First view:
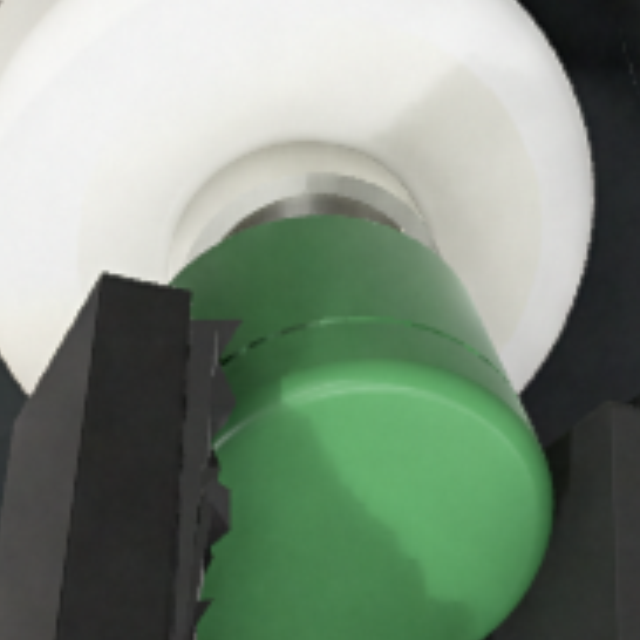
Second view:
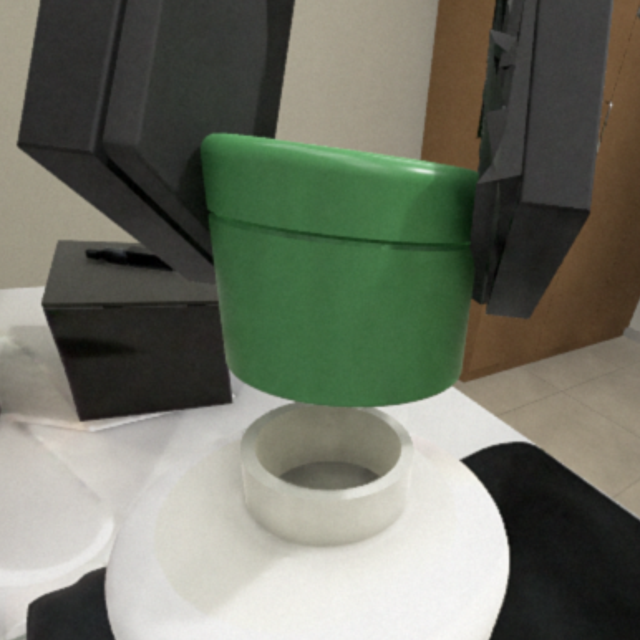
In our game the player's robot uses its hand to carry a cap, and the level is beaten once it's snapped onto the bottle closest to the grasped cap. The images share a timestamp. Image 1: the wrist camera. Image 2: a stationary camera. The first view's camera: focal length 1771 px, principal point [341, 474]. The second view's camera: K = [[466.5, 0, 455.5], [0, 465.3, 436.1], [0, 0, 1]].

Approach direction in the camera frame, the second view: [-0.17, 0.81, 0.57]
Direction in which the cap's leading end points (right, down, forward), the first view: [-0.17, -0.57, 0.80]
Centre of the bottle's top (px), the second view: [331, 442]
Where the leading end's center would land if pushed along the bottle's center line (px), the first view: [288, 312]
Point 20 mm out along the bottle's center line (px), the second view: [334, 323]
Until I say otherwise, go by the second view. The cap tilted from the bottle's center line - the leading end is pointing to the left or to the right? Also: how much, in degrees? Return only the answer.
2° right
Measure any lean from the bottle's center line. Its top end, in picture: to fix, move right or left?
right
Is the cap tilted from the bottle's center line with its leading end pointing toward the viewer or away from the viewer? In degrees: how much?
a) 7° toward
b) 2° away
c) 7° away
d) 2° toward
a
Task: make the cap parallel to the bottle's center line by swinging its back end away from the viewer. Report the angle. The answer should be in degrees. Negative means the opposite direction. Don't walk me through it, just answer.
-7
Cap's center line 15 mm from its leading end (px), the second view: [351, 248]
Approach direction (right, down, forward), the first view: [-0.15, -0.47, 0.87]
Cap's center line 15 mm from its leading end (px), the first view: [336, 470]
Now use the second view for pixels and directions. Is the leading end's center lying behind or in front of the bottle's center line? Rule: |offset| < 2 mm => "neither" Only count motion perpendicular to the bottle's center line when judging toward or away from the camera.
neither
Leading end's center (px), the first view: [308, 375]
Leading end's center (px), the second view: [350, 359]
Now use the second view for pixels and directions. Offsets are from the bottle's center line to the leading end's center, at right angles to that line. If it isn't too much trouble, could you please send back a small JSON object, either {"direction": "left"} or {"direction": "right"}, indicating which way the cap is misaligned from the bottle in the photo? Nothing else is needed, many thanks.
{"direction": "right"}
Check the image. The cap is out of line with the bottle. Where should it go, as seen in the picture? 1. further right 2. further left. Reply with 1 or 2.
2
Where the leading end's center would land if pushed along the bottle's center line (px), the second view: [346, 439]
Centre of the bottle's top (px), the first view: [312, 302]
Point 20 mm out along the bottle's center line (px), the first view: [344, 392]
